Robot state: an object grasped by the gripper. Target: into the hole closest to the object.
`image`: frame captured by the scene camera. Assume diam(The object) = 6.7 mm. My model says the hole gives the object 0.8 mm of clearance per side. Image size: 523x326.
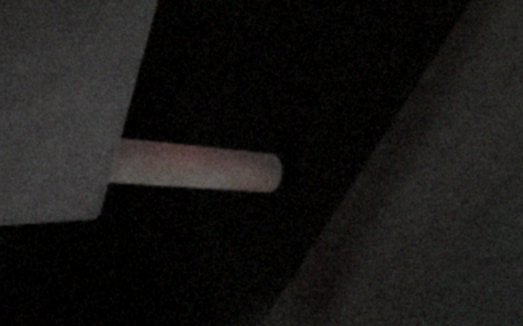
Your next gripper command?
Swing the object's rear end 4 deg toward the bottom of the picture and 3 deg further from the camera, pivoting on its leading end. Move the object 1.6 mm toward the top of the picture and 1.5 mm nearer to the camera. Then guide it straight in.
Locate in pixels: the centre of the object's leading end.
(272, 173)
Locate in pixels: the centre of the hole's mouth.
(287, 164)
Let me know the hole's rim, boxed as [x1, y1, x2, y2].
[274, 140, 301, 187]
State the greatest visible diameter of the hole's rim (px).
47 px
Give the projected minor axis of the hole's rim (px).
27 px
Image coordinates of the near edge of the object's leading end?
(284, 173)
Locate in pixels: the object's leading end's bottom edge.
(271, 192)
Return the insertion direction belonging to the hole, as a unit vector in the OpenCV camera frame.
[0.73, 0.02, 0.68]
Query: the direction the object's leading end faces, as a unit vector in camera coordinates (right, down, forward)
[0.69, 0.09, 0.72]
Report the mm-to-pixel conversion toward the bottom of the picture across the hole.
5.7
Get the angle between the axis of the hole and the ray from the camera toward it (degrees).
55 deg
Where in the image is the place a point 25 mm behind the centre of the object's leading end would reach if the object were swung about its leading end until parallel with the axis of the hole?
(136, 173)
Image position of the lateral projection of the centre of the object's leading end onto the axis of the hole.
(277, 164)
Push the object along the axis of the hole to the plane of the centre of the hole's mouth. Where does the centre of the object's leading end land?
(282, 173)
